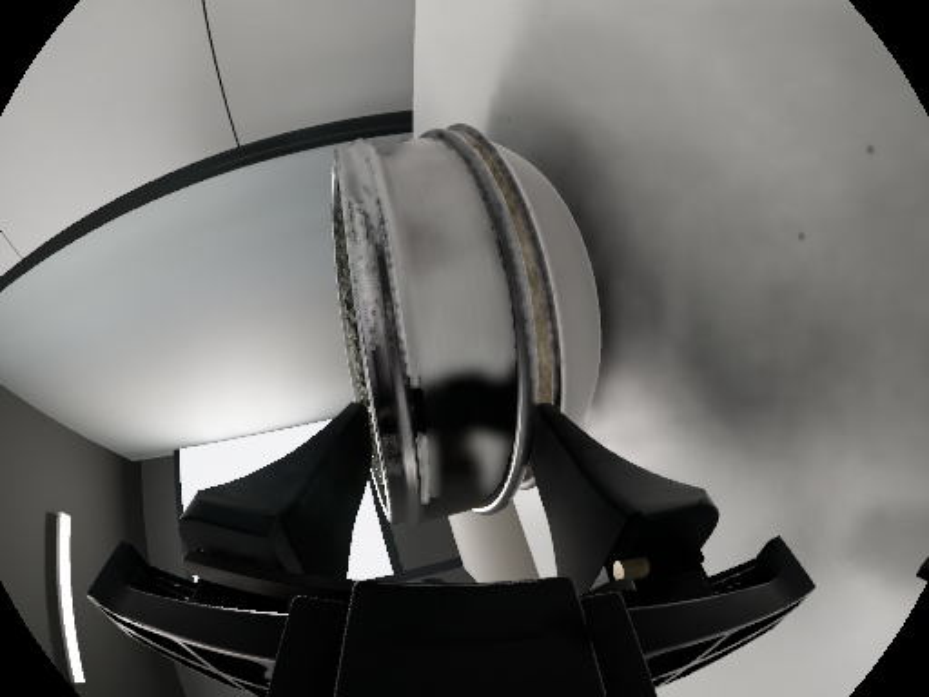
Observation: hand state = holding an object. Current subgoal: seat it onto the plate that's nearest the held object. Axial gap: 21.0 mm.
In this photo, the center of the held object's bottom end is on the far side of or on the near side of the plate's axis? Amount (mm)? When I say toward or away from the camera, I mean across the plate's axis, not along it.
Can't tell exactly from this view: somewhere between 26.0 mm to the near side and 6.0 mm to the near side. A closer look or another angle would help.
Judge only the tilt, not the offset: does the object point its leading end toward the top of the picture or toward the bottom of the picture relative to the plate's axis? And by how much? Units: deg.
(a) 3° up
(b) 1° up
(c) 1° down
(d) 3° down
d
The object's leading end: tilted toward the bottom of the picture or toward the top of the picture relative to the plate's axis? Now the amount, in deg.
Down, 3°
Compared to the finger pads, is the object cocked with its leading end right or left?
Right
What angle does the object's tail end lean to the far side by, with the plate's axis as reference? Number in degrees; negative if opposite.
-8
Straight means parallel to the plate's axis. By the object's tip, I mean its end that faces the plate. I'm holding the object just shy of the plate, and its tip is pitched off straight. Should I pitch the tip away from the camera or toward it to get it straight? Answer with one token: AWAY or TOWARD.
TOWARD
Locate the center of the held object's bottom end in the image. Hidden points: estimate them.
(436, 325)
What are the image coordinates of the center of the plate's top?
(466, 311)
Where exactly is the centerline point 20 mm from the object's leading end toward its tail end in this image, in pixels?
(401, 330)
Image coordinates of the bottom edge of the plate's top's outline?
(498, 476)
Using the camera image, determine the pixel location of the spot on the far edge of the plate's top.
(438, 318)
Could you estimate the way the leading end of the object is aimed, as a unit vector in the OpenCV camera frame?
[0.92, -0.16, 0.35]
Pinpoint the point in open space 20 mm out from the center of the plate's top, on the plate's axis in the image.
(433, 318)
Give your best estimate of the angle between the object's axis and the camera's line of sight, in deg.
74°
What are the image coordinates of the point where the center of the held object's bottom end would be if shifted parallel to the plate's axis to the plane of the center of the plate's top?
(472, 317)
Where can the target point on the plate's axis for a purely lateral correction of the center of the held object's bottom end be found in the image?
(432, 318)
